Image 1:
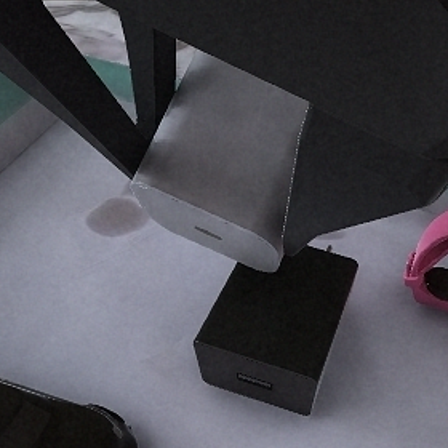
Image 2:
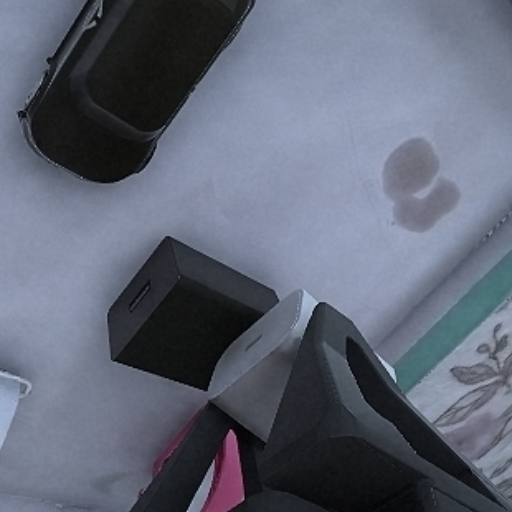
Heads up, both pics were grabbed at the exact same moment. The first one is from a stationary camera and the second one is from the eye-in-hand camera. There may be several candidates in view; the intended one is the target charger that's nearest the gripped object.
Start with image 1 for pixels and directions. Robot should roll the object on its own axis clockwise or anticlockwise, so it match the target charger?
anticlockwise

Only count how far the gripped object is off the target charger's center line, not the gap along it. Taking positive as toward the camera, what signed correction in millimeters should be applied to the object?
+28.3 mm

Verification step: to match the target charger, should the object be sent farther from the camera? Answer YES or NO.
NO

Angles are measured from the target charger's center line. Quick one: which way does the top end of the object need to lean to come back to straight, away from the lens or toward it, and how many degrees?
Away from the lens, 24.9°

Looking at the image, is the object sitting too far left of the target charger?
Yes
